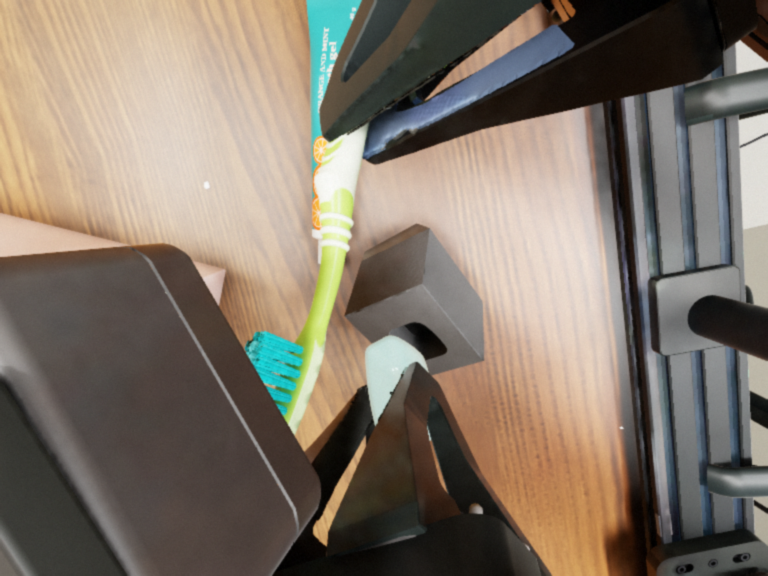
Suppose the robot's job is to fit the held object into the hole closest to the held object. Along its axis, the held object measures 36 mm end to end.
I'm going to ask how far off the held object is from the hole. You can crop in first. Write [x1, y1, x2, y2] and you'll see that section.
[320, 230, 500, 410]
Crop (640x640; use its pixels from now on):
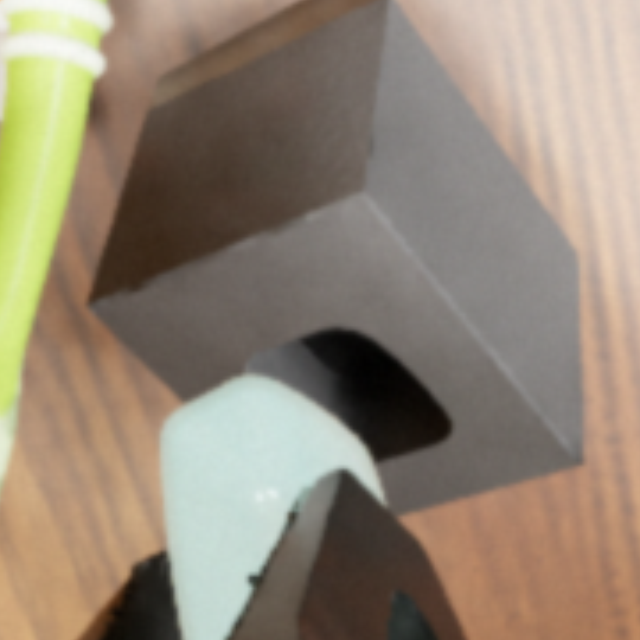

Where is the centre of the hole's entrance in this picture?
(344,401)

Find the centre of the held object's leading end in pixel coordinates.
(258,425)

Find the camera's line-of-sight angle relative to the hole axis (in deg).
50°

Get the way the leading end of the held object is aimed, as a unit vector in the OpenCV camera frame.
[-0.12, -0.71, 0.69]

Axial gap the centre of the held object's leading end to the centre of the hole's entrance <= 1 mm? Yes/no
No

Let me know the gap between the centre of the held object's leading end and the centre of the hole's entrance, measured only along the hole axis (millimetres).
12.0 mm

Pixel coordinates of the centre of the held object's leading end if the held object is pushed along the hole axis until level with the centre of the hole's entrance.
(273,345)

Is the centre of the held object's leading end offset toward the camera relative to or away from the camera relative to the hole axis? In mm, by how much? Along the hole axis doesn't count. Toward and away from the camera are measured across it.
Toward, 8.0 mm

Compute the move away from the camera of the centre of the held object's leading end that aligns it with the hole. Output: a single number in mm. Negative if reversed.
8.0

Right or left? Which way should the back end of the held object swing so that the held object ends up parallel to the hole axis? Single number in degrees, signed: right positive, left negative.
-16

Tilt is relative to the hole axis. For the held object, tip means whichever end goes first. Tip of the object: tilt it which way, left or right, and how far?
16° to the right
